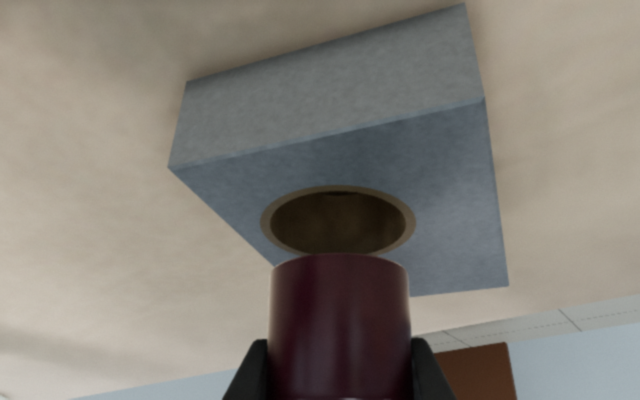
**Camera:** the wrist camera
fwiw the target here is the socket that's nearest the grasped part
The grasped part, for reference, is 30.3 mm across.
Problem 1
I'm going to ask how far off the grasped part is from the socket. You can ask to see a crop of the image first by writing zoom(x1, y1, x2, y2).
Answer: zoom(170, 60, 510, 400)
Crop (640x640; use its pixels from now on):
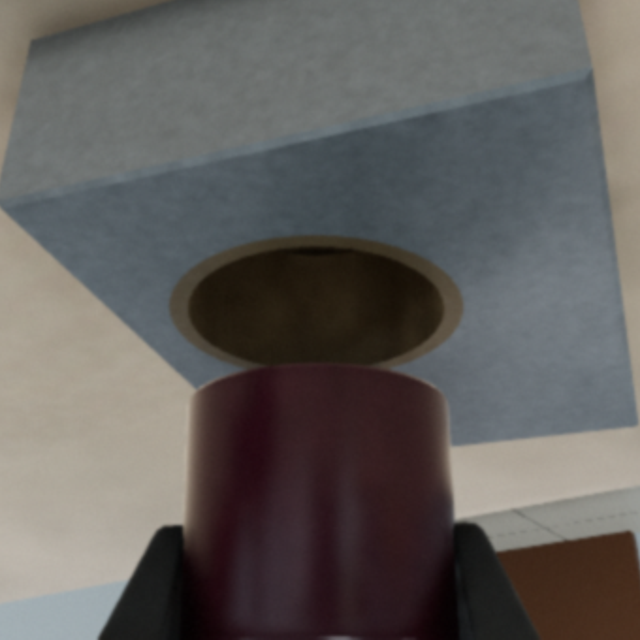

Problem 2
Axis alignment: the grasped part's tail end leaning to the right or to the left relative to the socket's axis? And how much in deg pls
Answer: 1° right

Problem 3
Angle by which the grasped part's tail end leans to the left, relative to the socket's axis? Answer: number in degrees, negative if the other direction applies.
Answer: -1

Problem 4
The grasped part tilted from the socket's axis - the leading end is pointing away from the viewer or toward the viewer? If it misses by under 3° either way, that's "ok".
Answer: toward

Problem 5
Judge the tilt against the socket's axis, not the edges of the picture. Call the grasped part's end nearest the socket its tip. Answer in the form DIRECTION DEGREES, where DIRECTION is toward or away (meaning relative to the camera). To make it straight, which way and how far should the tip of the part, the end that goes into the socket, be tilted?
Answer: away 5

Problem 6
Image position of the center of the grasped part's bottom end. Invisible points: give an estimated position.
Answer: x=317, y=407

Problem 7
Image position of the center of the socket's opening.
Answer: x=315, y=315

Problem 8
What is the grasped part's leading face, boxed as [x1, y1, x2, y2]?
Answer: [186, 361, 448, 443]

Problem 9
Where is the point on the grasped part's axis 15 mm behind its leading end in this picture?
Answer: x=318, y=539

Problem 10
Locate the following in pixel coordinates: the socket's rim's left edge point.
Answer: x=188, y=315

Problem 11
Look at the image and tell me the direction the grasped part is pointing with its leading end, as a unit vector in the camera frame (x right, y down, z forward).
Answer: [0.01, -0.89, 0.45]

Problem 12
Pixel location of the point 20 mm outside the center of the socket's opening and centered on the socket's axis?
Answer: x=315, y=470

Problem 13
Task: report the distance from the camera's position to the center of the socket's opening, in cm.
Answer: 11.7 cm

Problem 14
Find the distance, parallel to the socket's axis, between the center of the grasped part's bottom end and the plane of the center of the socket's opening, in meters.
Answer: 0.0126 m

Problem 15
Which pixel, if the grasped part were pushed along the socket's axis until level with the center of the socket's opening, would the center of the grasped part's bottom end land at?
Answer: x=316, y=313

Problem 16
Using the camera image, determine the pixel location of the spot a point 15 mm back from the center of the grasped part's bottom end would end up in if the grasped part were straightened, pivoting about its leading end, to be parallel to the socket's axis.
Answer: x=317, y=536

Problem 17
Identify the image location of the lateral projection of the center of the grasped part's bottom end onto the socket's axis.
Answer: x=315, y=409
